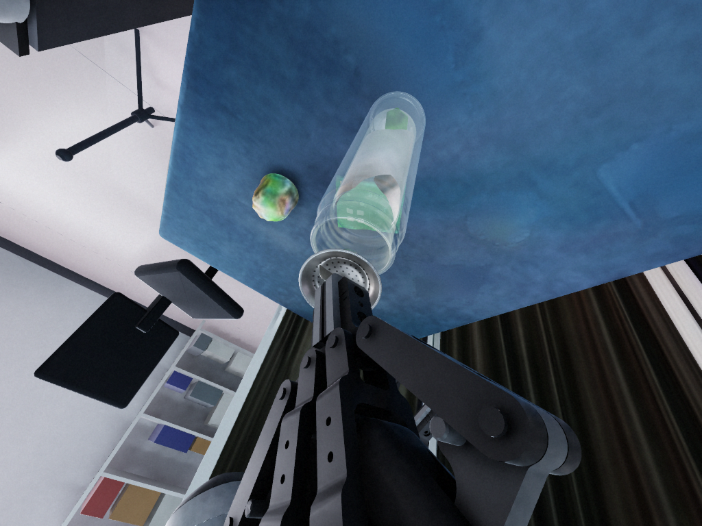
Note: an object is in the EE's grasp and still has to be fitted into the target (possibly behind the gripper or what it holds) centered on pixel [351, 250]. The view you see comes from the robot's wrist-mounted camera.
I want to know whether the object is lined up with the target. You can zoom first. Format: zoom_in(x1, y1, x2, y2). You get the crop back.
zoom_in(260, 160, 430, 330)
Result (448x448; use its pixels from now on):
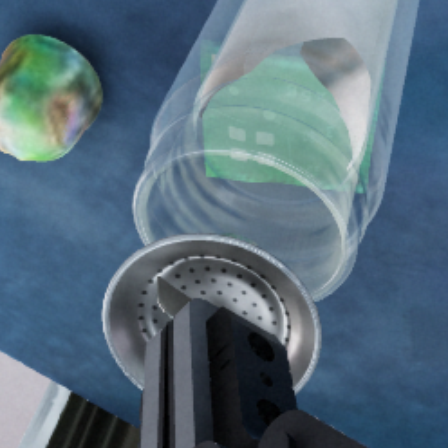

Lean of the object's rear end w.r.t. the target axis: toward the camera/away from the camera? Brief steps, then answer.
If it were straight, the object would be seen about 51° from end-on
It's seen about 31° from end-on
Its rear end leans 51 - 31 = 20° toward the camera, so its leading end points away from the camera
=> toward

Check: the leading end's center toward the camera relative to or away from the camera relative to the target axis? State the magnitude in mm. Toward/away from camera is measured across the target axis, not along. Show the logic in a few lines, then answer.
Leading end at [230, 270], target at [240, 238]
Gap along the axis ≈ 6.1 mm
Pushed straight in, it lands at [236, 252]
Its miss has a component of 14.8 px away from the camera
Scale that way ≈ 2.73 px/mm
Offset = 14.8 / 2.73 = 5.4 mm
=> away, 5.4 mm

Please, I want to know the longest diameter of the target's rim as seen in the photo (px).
205 px

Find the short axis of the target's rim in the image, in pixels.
137 px

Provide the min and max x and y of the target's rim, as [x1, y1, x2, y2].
[143, 157, 342, 304]

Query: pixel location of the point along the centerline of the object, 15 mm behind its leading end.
[219, 303]

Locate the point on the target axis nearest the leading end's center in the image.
[234, 256]

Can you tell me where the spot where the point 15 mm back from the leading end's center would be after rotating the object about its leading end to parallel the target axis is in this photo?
[213, 318]

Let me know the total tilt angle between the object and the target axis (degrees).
20°
